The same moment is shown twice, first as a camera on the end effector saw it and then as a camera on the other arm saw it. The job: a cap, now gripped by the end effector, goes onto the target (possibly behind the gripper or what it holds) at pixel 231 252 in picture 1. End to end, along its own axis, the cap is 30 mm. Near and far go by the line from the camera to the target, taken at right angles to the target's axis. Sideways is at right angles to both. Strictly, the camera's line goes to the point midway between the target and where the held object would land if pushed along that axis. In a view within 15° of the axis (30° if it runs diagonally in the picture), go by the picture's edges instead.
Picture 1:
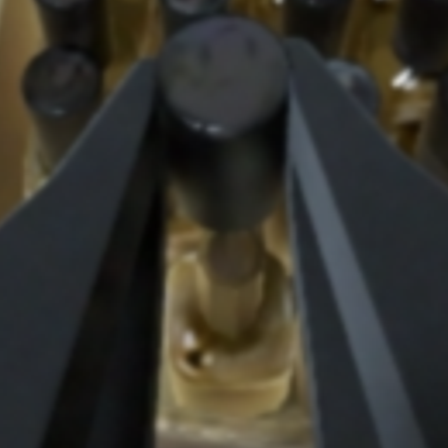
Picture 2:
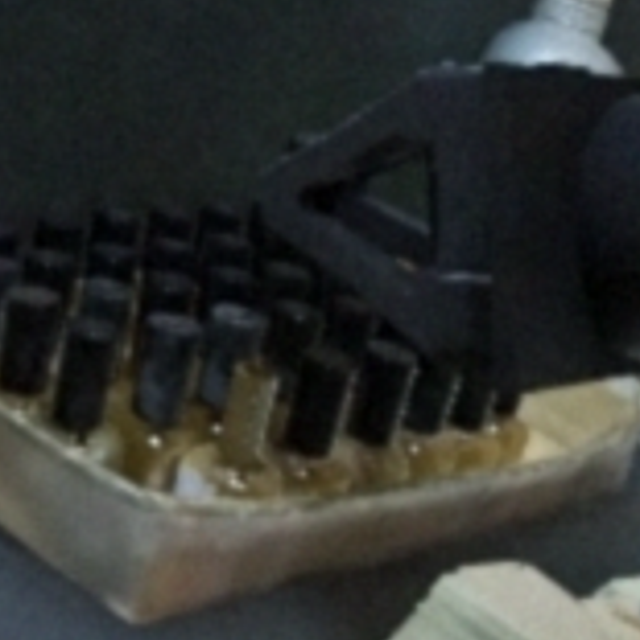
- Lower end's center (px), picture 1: [229, 177]
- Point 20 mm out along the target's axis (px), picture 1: [232, 204]
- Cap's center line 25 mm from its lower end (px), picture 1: [223, 88]
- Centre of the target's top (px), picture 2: [256, 371]
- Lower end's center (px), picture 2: [298, 246]
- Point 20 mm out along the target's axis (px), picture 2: [272, 305]
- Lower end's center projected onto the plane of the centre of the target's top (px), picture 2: [266, 379]
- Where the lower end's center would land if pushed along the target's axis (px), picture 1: [227, 279]
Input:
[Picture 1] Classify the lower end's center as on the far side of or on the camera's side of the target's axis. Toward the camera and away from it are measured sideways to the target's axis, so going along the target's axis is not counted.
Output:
Camera's side
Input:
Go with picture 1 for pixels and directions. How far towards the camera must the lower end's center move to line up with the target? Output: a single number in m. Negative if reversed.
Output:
-0.0044
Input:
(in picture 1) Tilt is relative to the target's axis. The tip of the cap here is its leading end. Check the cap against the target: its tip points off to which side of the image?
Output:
Right
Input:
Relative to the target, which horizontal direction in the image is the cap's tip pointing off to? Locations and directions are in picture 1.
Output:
Right
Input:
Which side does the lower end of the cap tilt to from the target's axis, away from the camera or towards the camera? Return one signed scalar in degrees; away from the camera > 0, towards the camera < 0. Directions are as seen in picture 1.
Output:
2
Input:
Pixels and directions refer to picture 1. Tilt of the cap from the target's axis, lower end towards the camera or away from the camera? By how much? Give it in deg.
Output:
Away, 2 degrees
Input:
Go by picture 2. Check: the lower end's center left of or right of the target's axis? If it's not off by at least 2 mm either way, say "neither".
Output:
Right
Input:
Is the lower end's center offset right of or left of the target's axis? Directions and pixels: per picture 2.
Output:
Right
